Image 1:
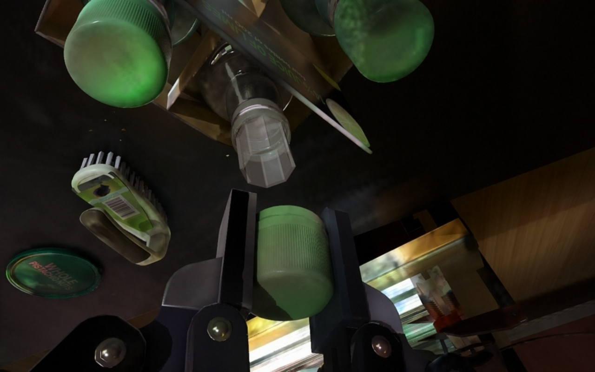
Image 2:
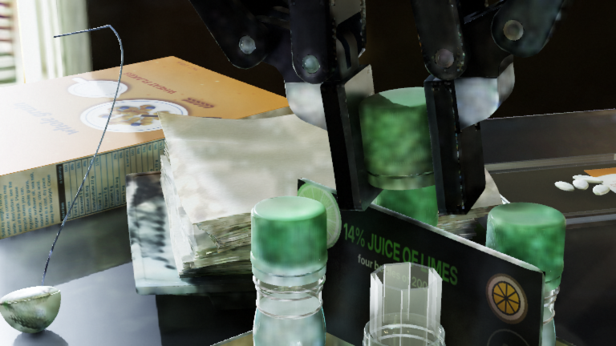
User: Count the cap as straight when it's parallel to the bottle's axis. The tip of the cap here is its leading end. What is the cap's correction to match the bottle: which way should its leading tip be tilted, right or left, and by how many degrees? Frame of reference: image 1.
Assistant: Left, 8 degrees
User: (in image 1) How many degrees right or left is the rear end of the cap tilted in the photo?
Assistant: 8° left.
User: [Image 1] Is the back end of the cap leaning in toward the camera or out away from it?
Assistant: toward
